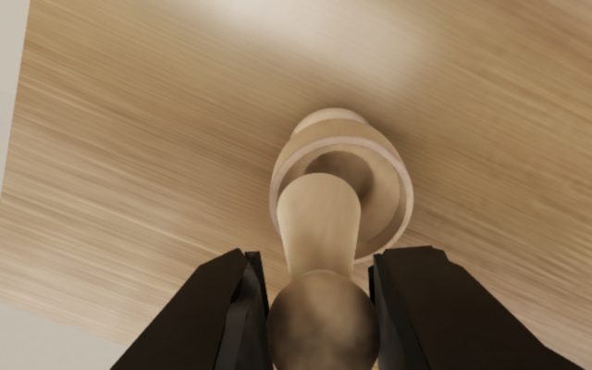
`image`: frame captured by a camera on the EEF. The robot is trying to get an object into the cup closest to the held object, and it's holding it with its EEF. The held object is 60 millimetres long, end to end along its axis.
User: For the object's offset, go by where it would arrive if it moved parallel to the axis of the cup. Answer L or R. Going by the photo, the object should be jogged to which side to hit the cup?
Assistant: R

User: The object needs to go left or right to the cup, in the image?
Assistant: Right

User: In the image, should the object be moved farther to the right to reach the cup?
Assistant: Yes

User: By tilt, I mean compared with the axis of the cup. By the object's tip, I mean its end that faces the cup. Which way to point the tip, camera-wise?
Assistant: Toward the camera.

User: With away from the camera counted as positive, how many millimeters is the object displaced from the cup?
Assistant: -4.0 mm
